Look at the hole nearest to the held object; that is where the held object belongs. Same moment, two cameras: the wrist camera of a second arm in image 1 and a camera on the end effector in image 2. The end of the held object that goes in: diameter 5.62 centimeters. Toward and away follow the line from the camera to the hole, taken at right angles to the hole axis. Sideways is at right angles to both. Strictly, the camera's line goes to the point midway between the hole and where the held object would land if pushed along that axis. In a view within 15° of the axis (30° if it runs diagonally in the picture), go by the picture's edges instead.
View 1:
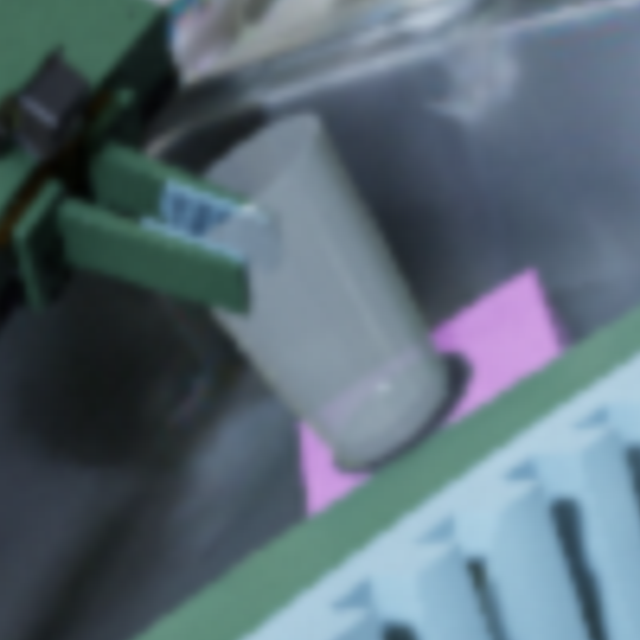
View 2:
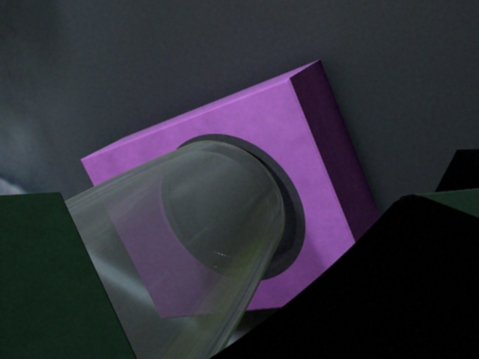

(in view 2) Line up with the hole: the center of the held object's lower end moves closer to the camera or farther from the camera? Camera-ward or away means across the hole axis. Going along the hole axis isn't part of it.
farther
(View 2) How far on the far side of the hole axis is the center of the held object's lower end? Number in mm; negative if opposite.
-4.2
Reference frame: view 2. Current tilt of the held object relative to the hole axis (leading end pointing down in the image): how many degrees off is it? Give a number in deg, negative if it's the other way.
-1.4
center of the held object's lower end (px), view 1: [394, 415]
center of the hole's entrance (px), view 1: [402, 412]
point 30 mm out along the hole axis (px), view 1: [363, 351]
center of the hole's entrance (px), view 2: [228, 211]
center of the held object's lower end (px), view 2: [224, 202]
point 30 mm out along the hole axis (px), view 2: [189, 247]
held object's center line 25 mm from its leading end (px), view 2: [192, 232]
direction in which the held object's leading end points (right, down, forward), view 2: [0.43, -0.39, 0.81]
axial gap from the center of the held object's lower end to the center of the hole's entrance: 3.4 mm
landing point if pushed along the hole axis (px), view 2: [228, 198]
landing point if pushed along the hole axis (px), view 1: [398, 422]
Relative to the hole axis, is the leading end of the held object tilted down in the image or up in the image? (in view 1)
up
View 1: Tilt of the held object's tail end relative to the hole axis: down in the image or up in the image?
down
